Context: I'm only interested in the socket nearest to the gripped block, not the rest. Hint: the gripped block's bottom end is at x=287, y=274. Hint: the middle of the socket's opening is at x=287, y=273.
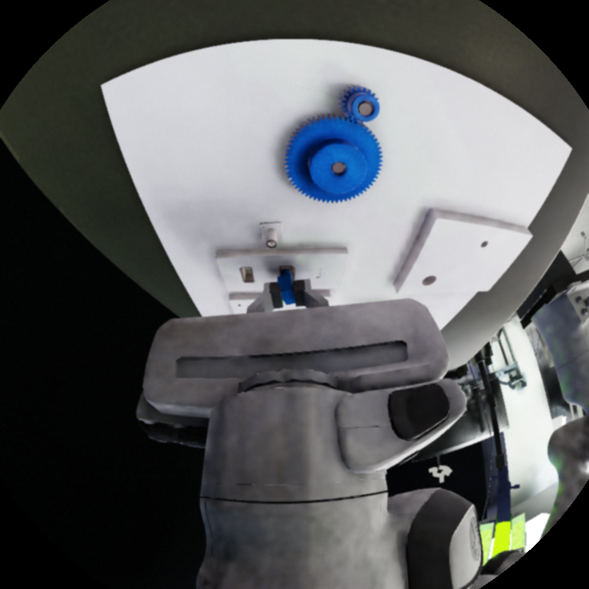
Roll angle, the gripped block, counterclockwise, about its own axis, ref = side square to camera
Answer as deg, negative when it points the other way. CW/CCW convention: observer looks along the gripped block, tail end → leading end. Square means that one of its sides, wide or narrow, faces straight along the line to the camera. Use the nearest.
19
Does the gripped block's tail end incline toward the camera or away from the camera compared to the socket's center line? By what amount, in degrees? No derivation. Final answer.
0°
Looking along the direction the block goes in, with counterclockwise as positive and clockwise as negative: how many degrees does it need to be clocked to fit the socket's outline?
-19°
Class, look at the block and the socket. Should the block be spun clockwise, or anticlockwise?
clockwise
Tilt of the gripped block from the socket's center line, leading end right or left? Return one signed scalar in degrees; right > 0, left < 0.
-1
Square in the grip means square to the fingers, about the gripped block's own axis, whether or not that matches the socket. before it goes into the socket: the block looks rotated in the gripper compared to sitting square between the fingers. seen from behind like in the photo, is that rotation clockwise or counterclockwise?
counterclockwise
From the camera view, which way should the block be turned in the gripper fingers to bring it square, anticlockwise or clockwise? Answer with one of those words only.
clockwise
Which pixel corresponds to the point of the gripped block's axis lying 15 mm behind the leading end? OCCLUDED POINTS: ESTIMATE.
x=288, y=287
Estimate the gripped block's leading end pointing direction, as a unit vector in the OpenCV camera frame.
[-0.06, -0.82, 0.57]
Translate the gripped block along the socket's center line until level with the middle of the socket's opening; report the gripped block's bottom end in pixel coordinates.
x=287, y=274
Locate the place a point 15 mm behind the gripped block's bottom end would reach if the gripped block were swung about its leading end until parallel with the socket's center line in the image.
x=288, y=287
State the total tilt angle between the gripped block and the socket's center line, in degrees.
1°
